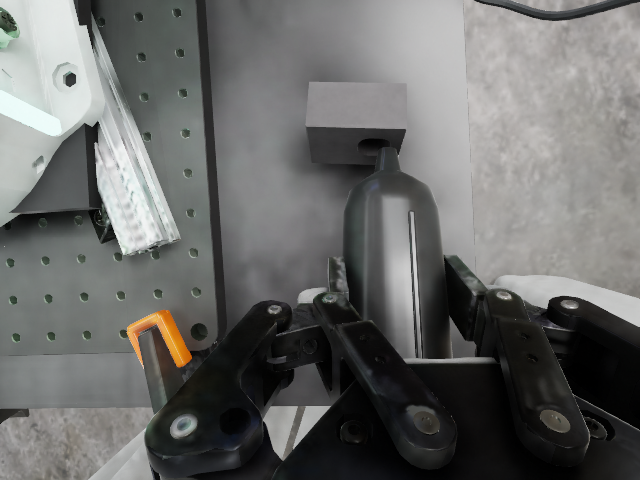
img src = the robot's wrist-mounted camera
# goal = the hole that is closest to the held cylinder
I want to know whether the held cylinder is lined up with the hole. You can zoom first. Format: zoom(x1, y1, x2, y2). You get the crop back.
zoom(320, 80, 490, 250)
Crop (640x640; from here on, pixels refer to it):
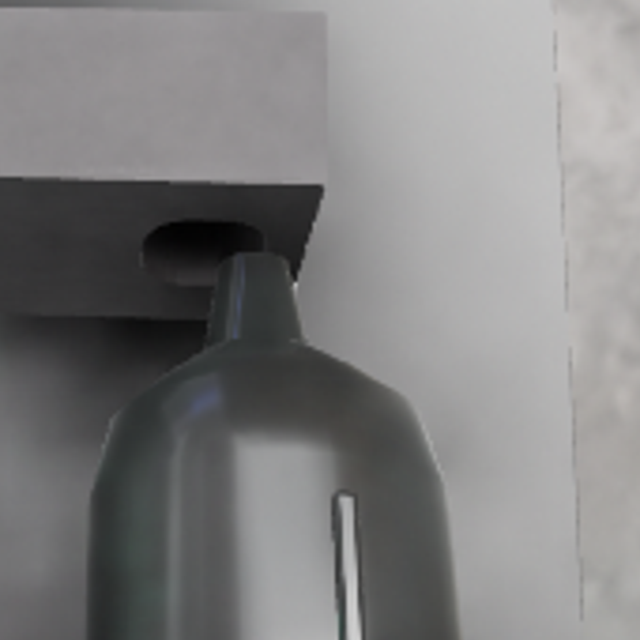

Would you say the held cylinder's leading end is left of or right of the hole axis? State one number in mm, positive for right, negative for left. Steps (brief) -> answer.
Leading end at (251, 270), hole at (203, 254)
Gap along the axis ≈ 4.0 mm
Pushed straight in, it lands at (252, 244)
Its miss has a component of 48.3 px right
Scale that way ≈ 7.21 px/mm
Offset = 48.3 / 7.21 = 6.7 mm
Final answer: 6.7

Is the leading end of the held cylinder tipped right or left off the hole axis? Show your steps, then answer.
Leading end at (251, 270)
30 mm back along its center line: (258, 470)
If it were straight, that would be at (250, 469)
The difference has a component of 8.0 px right
At about 7.69 px/mm, that's 8.0 / 7.69 = 1.0 mm
Its tail end leans asin(1.0 / 30) = 2° that way, so its leading end points left
Final answer: Left
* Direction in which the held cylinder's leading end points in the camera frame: [0.03, -0.96, 0.29]
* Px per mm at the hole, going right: 7.1
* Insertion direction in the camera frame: [0.06, -0.95, 0.29]
